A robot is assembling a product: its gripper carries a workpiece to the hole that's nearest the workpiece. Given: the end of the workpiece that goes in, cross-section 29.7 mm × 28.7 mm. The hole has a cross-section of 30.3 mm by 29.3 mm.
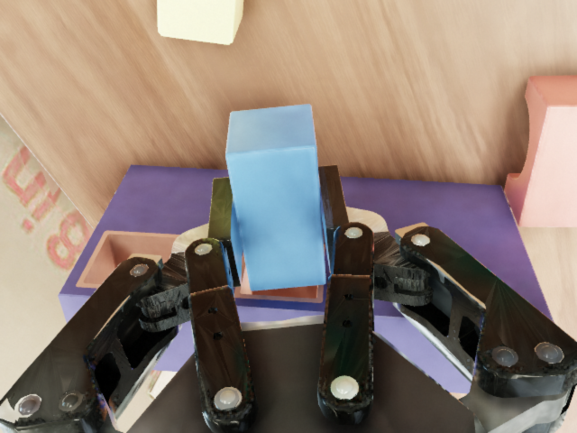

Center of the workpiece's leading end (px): (287, 262)
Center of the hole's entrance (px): (281, 269)
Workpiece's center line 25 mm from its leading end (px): (280, 212)
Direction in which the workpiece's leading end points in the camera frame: [0.09, 0.79, 0.61]
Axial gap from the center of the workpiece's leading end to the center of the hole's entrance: 3.5 mm
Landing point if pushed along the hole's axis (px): (287, 269)
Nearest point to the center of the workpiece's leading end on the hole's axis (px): (281, 262)

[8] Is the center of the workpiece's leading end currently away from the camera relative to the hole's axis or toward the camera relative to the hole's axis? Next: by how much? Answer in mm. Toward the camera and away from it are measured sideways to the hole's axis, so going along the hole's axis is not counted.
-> 0.1 mm away

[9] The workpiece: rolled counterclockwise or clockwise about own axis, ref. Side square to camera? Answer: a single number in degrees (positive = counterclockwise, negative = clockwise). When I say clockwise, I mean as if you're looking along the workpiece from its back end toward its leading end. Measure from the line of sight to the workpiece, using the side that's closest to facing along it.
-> -3

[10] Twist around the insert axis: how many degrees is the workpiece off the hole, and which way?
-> 6°, counterclockwise

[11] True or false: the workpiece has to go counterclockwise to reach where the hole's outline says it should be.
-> False.

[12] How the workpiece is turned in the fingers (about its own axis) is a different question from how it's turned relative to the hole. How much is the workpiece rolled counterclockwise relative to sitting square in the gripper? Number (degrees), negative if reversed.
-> -1

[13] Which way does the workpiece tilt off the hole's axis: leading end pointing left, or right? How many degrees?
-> 6° right

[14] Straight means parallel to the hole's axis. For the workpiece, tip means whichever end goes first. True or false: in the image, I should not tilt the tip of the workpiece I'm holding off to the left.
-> False
